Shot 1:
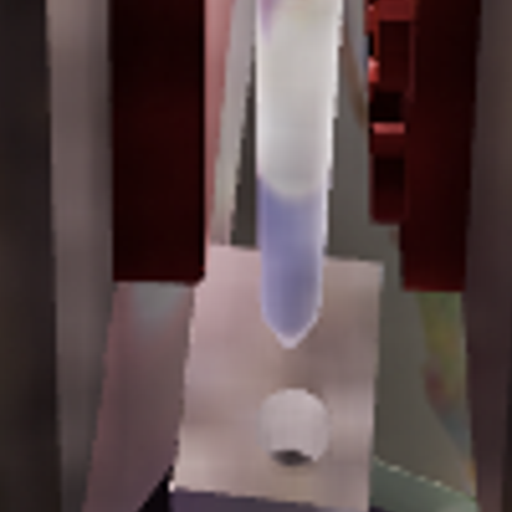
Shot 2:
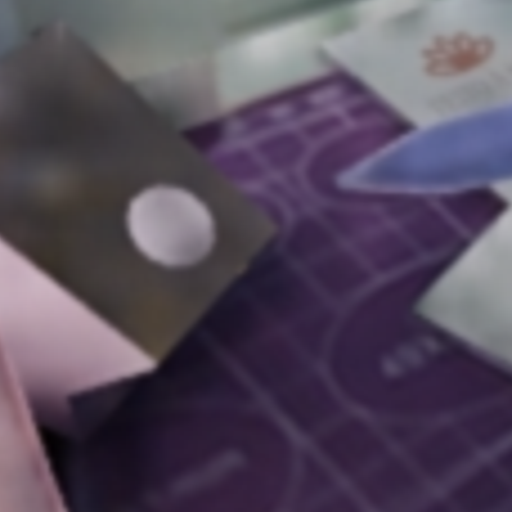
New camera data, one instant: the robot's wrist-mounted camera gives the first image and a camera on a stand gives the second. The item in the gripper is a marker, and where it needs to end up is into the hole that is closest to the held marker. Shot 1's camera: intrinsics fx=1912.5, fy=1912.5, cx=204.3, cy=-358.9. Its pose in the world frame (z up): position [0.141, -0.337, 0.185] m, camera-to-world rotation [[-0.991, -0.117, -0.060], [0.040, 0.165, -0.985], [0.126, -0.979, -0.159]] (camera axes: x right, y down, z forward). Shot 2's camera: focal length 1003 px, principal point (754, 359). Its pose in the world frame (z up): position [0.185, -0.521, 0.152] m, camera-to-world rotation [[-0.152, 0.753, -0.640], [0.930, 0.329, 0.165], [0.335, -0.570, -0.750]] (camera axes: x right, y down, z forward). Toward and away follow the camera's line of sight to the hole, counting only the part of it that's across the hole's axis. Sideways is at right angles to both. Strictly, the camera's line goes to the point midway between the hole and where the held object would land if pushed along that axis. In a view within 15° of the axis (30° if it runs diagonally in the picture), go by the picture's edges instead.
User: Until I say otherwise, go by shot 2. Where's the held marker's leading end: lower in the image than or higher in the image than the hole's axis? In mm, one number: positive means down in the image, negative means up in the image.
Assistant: 3
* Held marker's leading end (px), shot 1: (289, 342)
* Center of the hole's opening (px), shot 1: (293, 427)
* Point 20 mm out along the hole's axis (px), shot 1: (298, 367)
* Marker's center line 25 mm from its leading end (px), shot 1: (291, 273)
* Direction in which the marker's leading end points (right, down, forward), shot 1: [0.03, 0.60, 0.80]
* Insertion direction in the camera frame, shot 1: [0.00, 0.68, 0.73]
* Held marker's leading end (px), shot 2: (342, 182)
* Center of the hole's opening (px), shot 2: (172, 226)
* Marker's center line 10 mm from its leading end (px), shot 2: (405, 166)
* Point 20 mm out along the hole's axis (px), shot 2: (255, 187)
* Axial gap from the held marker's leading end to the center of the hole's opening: 35 mm
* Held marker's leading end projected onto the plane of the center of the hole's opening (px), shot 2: (185, 251)
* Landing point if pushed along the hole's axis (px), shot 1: (280, 449)
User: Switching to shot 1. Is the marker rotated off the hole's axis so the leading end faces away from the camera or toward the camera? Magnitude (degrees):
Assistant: 6° away
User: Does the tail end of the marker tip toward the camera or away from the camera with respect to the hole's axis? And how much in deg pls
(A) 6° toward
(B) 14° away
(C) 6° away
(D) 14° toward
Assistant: A
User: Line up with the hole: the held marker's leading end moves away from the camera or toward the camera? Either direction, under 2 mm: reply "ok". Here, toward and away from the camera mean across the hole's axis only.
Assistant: Away
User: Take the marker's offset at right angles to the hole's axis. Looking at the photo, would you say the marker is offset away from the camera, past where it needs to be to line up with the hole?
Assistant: No
